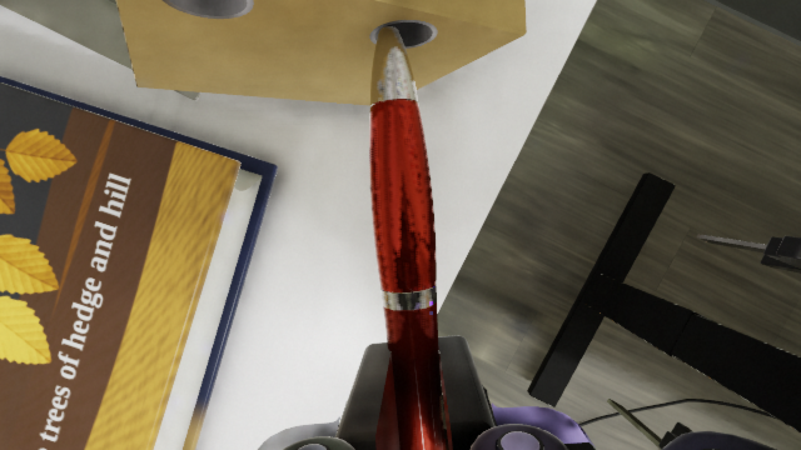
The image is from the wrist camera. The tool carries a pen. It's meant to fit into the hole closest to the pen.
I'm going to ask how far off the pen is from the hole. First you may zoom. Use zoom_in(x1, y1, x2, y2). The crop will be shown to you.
zoom_in(230, 0, 540, 310)
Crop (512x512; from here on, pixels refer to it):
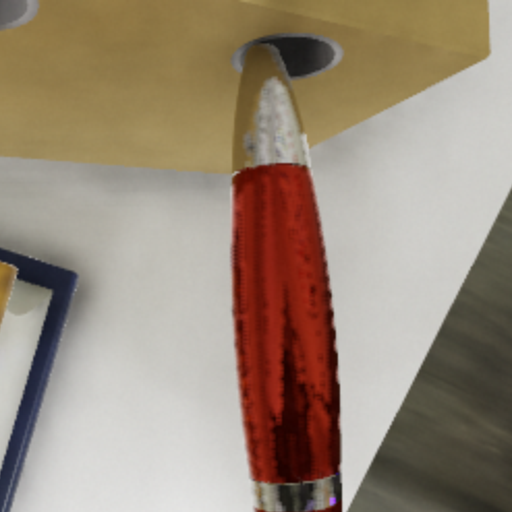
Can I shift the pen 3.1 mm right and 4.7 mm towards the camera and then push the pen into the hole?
Not yet. That move goes the wrong way. Shift the pen 3.1 mm right and 4.7 mm away from the camera. Then slide it straight in.
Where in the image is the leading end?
[262, 49]
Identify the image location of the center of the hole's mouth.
[287, 58]
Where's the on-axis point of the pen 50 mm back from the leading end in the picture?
[293, 448]
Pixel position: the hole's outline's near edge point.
[286, 36]
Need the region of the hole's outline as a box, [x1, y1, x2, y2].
[239, 36, 335, 78]
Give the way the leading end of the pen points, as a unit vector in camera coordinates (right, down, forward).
[-0.08, -0.99, -0.08]
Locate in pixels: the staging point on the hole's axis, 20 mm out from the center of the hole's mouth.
[296, 214]
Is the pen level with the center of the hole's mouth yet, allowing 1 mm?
yes
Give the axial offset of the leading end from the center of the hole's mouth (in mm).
0.6 mm
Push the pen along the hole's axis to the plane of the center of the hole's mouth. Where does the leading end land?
[261, 44]
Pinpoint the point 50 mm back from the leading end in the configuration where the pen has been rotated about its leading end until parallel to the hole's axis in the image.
[287, 450]
